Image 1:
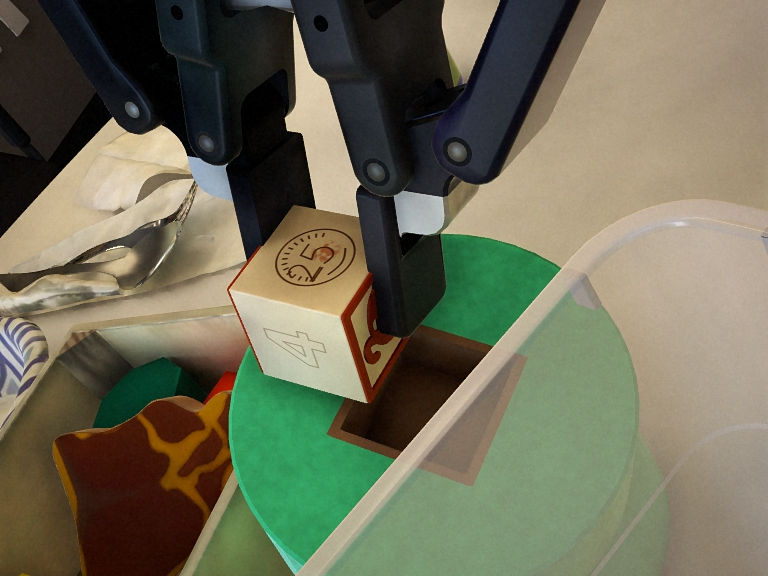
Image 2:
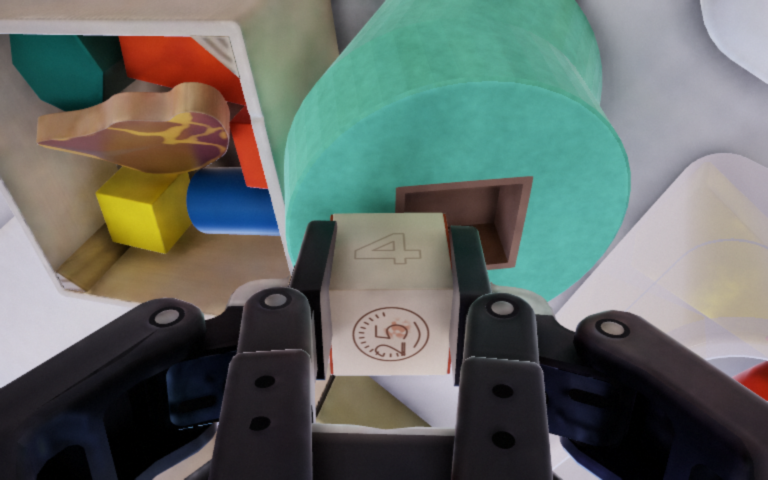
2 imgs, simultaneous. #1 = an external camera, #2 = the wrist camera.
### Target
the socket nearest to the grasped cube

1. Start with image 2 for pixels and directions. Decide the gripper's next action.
Swing the grasped cube's rear end 5 degrees right and 9 degrees away from the camera, pivoting on its leading end. Shift the grasped cube 20.9 mm right and 5.8 mm away from the camera. Then push it straight in.

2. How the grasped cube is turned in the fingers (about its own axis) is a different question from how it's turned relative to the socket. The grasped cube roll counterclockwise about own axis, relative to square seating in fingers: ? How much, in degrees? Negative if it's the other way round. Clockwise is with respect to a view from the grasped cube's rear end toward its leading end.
1
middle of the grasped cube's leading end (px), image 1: (343, 344)
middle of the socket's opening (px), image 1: (428, 395)
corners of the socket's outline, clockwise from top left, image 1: (393, 324), (515, 361), (467, 474), (339, 429)
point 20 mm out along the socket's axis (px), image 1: (418, 352)
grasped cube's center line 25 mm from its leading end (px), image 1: (318, 270)
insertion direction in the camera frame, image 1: [0.14, 0.56, 0.81]
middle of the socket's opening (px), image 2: (459, 230)
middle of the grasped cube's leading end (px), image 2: (387, 255)
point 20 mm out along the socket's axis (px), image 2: (475, 282)
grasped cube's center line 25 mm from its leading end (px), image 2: (388, 321)
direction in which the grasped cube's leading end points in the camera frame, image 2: [0.00, -0.60, 0.80]
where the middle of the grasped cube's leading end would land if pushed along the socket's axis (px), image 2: (383, 232)
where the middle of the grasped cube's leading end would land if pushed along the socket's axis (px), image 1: (350, 363)

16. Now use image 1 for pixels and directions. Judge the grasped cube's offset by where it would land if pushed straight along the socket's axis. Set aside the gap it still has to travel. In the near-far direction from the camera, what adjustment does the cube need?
Move it nearer the camera.
